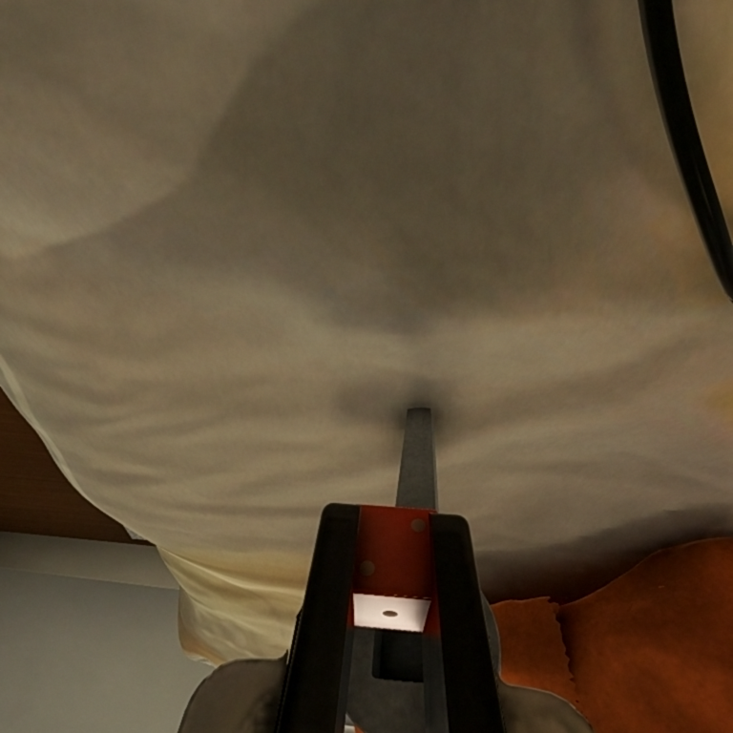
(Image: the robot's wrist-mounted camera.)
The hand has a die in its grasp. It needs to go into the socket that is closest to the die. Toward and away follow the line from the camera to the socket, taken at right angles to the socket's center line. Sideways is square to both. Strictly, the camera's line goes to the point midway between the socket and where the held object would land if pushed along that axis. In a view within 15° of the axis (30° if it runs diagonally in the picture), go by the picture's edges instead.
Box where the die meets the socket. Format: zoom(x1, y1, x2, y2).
zoom(270, 510, 490, 730)
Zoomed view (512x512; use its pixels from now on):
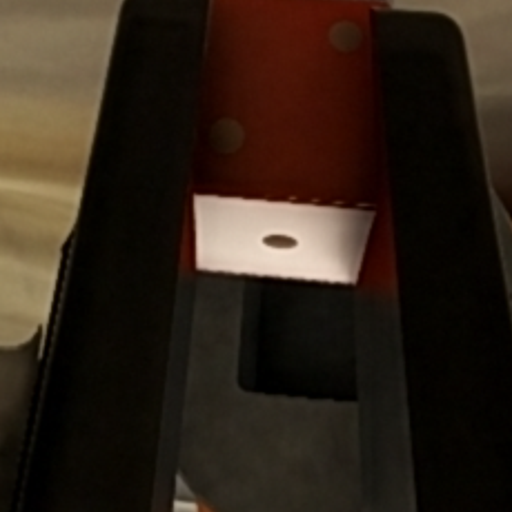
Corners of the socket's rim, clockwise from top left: [250, 204], [411, 211], [414, 407], [234, 391]
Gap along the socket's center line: 33.0 mm
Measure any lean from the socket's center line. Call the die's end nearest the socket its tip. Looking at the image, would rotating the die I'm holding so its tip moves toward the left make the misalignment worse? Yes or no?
Yes
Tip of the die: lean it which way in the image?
Right
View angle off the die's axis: 23°
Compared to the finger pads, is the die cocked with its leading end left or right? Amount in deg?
Right, 1°
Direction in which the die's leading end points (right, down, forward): [0.01, 0.75, 0.66]
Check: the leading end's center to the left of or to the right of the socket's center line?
Right
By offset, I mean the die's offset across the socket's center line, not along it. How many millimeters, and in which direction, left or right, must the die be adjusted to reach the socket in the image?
0.6 mm, left
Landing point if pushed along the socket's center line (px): [332, 296]
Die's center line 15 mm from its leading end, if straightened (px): [249, 102]
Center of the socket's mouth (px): [326, 298]
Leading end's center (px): [282, 178]
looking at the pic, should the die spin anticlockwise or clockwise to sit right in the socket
clockwise
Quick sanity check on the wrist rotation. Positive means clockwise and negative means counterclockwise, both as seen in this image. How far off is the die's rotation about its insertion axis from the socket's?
-2°
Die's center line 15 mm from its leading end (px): [287, 91]
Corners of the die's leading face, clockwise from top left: [196, 80], [376, 94], [380, 292], [175, 273]
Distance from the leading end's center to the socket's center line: 0.6 mm
